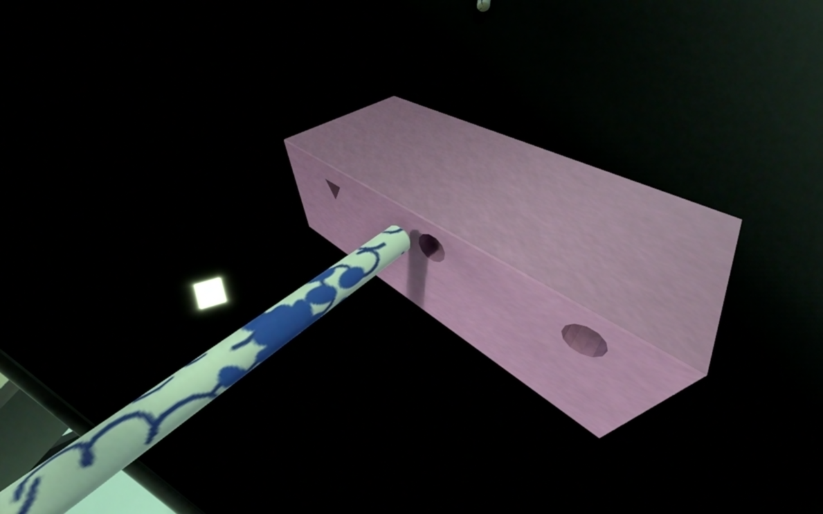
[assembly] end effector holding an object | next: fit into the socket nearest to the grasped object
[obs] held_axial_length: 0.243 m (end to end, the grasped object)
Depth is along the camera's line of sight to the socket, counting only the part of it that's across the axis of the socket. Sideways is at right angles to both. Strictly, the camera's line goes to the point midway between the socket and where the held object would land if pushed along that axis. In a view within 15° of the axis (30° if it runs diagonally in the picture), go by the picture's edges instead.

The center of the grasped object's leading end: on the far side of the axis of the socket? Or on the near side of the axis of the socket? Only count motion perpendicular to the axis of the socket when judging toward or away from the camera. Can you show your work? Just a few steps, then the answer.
Leading end at (401, 236), socket at (431, 248)
Gap along the axis ≈ 6.8 mm
Pushed straight in, it lands at (419, 223)
Its miss has a component of 6.4 px to the near side
Scale that way ≈ 2.27 px/mm
Offset = 6.4 / 2.27 = 2.8 mm
Final answer: Near side
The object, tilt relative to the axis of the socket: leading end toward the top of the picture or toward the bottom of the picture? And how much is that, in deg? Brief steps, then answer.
Leading end at (401, 236)
50 mm back along its center line: (189, 389)
If it were straight, that would be at (191, 394)
The difference has a component of 5.1 px toward the top of the picture
At about 6.18 px/mm, that's 5.1 / 6.18 = 0.8 mm
Its rear end leans asin(0.8 / 50) = 1° that way, so its leading end points toward the bottom of the picture
Final answer: 1 degree down
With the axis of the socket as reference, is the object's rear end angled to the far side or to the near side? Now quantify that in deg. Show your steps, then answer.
Leading end at (401, 236)
50 mm back along its center line: (189, 389)
If it were straight, that would be at (191, 394)
The difference has a component of 1.2 px to the far side
At about 1.16 px/mm, that's 1.2 / 1.16 = 1.0 mm
Its rear end leans asin(1.0 / 50) = 1° that way, so its leading end points to the near side
Final answer: 1 degree to the far side
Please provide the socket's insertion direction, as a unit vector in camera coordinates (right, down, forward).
[0.66, -0.54, 0.52]
